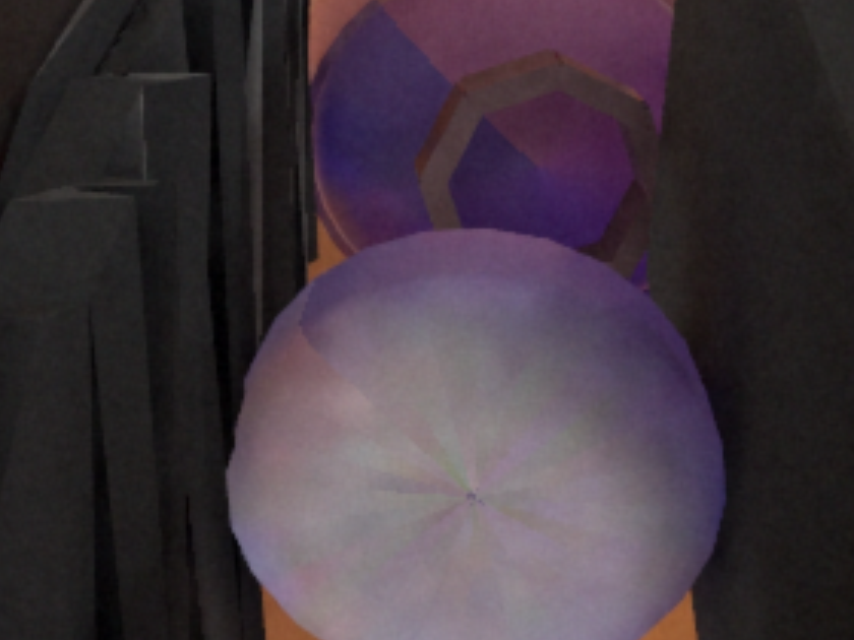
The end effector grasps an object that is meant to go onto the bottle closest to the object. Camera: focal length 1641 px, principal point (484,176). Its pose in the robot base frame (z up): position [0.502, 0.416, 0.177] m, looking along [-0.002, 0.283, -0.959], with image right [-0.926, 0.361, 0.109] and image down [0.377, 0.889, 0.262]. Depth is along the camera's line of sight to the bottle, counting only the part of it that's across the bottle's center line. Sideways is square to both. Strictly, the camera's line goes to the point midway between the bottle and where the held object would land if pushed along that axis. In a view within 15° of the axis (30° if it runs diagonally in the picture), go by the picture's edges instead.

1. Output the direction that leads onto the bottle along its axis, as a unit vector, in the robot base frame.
[0.00, 0.00, -1.00]
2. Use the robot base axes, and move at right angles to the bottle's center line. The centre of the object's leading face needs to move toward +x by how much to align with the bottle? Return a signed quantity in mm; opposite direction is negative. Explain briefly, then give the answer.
Move to the right ≈ 6.7 mm, along [-1.00, 0.01, 0.00]
Move further from the camera ≈ -0.2 mm, along [0.01, 1.00, 0.00]
x: 6.7 × -1.0 + -0.2 × 0.01 = -6.7 mm
Final answer: -6.7
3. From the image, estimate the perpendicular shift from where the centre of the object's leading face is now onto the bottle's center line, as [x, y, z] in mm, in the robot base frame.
[-6.8, -0.1, 0.0]
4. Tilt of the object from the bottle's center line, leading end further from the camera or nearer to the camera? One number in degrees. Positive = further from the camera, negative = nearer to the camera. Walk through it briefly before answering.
Leading end at (476,417)
10 mm back along its center line: (475,529)
If it were straight, that would be at (507,538)
The difference has a component of 19.3 px nearer to the camera
At about 27.19 px/mm, that's 19.3 / 27.19 = 0.7 mm
Its back end leans asin(0.7 / 10) = 4° that way, so its leading end points further from the camera
Final answer: 4
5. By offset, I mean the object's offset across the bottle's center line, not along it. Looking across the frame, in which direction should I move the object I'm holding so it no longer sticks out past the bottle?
To the right.
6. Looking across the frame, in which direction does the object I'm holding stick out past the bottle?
To the left.
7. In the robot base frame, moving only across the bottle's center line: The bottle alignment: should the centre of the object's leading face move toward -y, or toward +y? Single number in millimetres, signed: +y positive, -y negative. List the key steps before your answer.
Move to the right ≈ 6.7 mm, along [-1.00, 0.01, 0.00]
Move further from the camera ≈ -0.2 mm, along [0.01, 1.00, 0.00]
y: 6.7 × 0.01 + -0.2 × 1.0 = -0.1 mm
Final answer: -0.1
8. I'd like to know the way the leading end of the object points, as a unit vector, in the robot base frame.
[-0.09, 0.07, -0.99]
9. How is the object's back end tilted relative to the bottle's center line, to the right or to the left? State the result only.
left
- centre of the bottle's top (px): (548,189)
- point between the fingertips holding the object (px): (490,29)
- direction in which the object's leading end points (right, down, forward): [0.00, -0.23, 0.97]
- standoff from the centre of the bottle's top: 23.2 mm
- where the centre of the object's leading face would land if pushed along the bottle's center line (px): (430,239)
